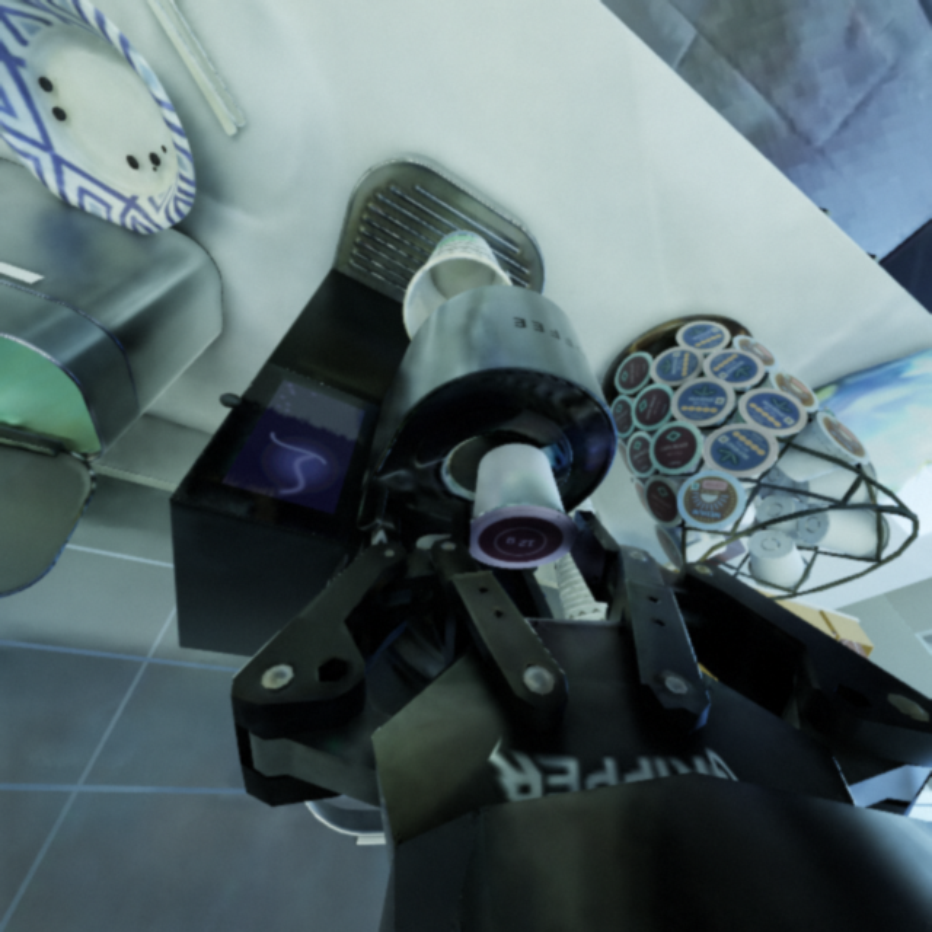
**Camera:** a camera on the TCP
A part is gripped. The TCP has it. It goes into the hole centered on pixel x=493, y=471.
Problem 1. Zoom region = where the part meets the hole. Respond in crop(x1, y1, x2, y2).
crop(420, 330, 680, 590)
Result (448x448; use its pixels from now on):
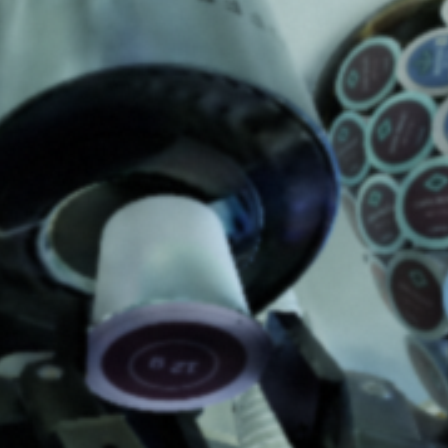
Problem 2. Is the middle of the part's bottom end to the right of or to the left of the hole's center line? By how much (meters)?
0.0110 m right
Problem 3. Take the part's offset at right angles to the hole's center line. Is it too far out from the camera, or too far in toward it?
Too far in toward the camera, 5.9 mm.
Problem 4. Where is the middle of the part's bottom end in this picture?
(161,238)
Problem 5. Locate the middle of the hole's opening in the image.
(126,244)
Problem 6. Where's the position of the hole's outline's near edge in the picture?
(118,180)
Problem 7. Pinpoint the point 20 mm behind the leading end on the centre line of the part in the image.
(166,289)
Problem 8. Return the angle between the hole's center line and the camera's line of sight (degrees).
48
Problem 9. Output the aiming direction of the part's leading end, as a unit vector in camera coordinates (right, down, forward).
[0.02, -0.72, 0.69]
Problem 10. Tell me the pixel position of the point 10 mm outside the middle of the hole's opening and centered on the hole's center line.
(128,268)
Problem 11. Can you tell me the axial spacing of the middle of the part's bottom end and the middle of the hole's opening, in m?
0.0042
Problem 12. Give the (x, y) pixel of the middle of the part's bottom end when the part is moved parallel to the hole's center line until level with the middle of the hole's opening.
(160,228)
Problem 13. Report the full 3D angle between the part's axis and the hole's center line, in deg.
1
